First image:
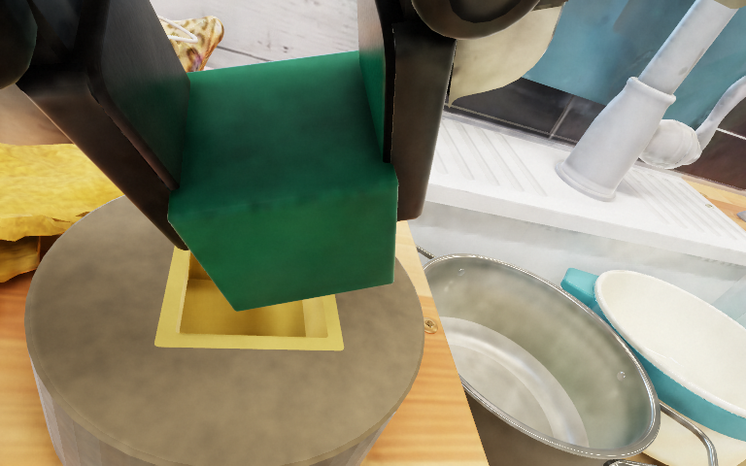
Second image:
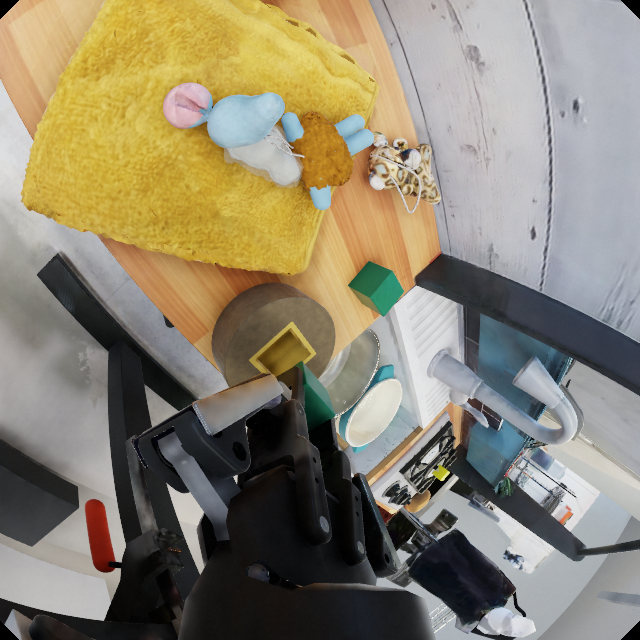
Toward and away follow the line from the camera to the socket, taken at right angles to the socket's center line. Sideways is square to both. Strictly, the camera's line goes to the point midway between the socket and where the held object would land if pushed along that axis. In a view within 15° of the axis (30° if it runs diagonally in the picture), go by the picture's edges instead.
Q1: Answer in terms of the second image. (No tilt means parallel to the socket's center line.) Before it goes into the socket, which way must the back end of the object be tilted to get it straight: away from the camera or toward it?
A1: The back end must be tilted 23° away from the camera.

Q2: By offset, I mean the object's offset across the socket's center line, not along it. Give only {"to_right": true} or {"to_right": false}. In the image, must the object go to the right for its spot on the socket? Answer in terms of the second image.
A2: {"to_right": true}

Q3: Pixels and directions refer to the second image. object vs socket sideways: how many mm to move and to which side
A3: 8.0 mm, right

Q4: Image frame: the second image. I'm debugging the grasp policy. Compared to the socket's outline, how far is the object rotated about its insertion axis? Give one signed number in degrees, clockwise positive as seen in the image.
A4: -2°

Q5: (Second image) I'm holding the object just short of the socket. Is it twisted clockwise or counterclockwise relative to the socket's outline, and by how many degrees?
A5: Counterclockwise, 2 degrees.

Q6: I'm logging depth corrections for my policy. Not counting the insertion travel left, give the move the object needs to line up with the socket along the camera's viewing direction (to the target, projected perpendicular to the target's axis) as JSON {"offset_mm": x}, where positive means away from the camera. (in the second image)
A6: {"offset_mm": -6.5}

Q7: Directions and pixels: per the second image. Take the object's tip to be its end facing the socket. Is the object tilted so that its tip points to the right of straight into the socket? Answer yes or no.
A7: yes

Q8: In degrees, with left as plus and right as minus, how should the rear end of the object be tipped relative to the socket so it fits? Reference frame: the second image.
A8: -15°
